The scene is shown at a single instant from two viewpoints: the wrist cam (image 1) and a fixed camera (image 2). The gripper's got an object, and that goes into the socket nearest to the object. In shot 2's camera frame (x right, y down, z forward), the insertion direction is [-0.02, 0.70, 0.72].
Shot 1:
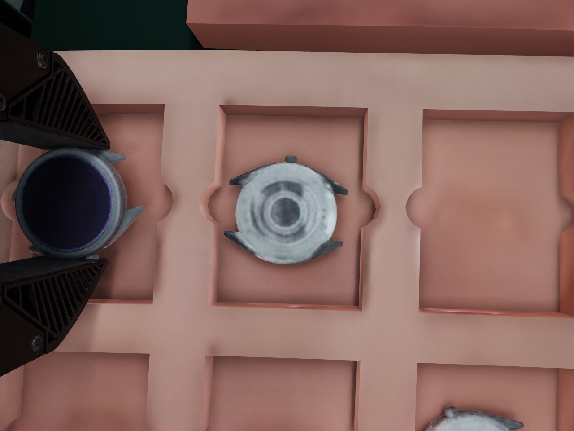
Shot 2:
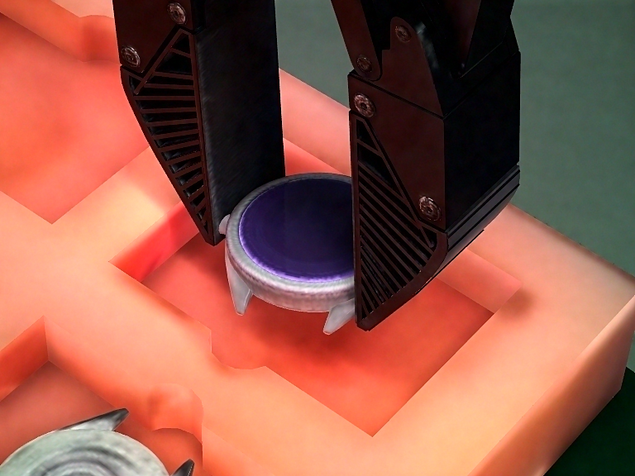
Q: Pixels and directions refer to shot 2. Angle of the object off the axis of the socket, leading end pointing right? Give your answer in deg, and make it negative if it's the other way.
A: 2
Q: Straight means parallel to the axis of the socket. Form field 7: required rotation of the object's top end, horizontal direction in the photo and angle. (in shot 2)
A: Right, 2°
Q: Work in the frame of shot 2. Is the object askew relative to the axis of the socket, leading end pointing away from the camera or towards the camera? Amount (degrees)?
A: towards, 3°
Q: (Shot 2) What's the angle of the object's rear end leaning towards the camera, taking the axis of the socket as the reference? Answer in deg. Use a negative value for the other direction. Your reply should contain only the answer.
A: -3
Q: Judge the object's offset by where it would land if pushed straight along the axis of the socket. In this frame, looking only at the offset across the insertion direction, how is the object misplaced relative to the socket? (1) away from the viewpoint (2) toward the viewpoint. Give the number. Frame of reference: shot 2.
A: 1
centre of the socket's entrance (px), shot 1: (86, 202)
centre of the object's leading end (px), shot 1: (79, 203)
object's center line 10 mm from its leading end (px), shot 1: (66, 203)
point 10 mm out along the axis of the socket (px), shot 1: (74, 200)
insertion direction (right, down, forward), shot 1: [0.06, 0.05, 1.00]
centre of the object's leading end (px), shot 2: (316, 259)
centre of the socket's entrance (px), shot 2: (315, 273)
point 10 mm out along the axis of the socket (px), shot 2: (316, 243)
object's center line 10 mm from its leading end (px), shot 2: (316, 227)
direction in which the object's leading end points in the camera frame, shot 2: [0.01, 0.74, 0.68]
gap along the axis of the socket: 4 mm
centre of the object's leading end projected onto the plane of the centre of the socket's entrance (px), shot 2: (316, 269)
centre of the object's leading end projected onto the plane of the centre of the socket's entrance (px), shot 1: (84, 204)
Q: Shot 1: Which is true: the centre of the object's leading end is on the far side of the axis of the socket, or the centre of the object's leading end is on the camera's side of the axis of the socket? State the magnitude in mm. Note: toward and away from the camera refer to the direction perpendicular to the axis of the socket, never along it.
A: far side, 1 mm
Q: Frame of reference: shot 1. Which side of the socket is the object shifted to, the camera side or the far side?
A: The far side, 1 mm.
